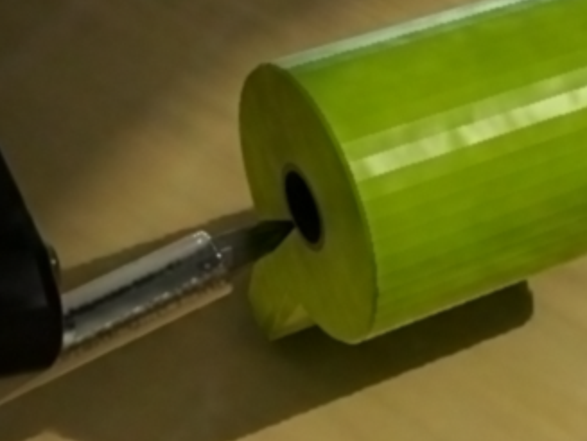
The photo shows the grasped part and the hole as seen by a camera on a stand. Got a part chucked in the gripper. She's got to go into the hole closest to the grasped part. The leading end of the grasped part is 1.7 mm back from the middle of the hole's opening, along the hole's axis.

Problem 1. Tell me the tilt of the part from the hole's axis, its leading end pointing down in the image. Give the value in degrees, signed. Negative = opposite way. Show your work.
Leading end at (293, 223)
30 mm back along its center line: (102, 315)
If it were straight, that would be at (94, 290)
The difference has a component of 26.3 px down in the image
At about 7.36 px/mm, that's 26.3 / 7.36 = 3.6 mm
Its back end leans asin(3.6 / 30) = 7° that way, so its leading end points up in the image
Answer: -7

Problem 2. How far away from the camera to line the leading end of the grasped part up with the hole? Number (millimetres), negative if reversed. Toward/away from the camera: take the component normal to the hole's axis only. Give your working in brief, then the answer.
Leading end at (293, 223), hole at (302, 207)
Gap along the axis ≈ 1.7 mm
Pushed straight in, it lands at (304, 220)
Its miss has a component of 2.9 px farther from the camera
Scale that way ≈ 2.36 px/mm
Offset = 2.9 / 2.36 = 1.2 mm
Answer: -1.2

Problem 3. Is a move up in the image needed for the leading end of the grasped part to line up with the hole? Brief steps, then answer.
Leading end at (293, 223), hole at (302, 207)
Gap along the axis ≈ 1.7 mm
Pushed straight in, it lands at (304, 220)
Its miss has a component of 12.6 px down in the image
Scale that way ≈ 6.99 px/mm
Offset = 12.6 / 6.99 = 1.8 mm
Answer: yes

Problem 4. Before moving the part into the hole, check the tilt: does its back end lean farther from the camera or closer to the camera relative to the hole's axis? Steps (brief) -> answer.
If it were straight, the part would be seen about 71° from end-on
It's seen about 76° from end-on
Its back end leans 76 - 71 = 5° farther from the camera, so its leading end points closer to the camera
Answer: farther

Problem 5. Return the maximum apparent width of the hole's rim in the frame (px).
77

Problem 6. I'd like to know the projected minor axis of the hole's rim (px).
26

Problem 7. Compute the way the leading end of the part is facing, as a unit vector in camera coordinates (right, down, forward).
[0.82, -0.45, 0.35]

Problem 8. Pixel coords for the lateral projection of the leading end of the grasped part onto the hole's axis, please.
(291, 211)
